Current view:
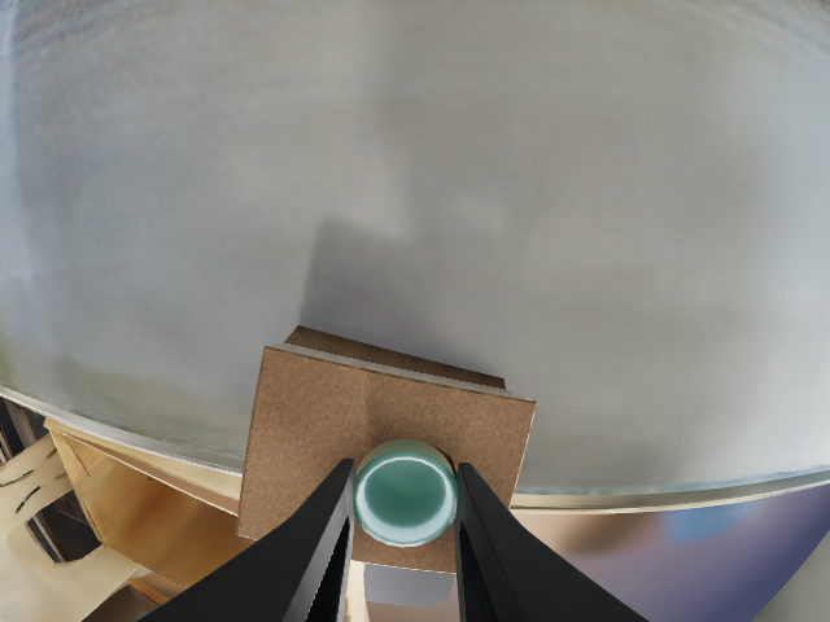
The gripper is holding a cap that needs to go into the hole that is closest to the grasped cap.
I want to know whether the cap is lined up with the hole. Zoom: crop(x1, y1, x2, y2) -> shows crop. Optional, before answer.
crop(310, 340, 560, 590)
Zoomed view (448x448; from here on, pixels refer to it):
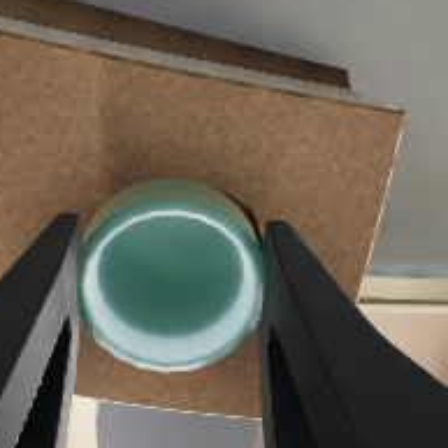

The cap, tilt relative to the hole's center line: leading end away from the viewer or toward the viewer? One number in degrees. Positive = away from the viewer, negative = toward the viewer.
1

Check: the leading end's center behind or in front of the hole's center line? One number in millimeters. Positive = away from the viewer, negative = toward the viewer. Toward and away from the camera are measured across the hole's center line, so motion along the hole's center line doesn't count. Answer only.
-5.2

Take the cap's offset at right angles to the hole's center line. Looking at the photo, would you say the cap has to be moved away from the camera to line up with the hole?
Yes

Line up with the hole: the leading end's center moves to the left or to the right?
Right

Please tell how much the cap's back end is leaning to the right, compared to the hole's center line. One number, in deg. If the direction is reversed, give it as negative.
-5

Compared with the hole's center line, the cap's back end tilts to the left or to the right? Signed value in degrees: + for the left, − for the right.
5

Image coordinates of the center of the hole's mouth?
(185, 267)

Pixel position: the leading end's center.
(170, 262)

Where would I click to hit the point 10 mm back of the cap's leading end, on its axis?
(170, 286)

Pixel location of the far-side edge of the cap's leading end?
(193, 337)

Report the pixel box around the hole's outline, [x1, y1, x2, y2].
[96, 184, 270, 343]

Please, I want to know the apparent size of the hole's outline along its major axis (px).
176

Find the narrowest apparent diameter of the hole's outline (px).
158

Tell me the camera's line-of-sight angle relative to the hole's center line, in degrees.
22

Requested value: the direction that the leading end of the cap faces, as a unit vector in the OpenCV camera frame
[-0.03, 0.05, 1.00]

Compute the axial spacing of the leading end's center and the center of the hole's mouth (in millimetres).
8.7

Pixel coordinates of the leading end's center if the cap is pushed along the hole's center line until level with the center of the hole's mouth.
(165, 243)
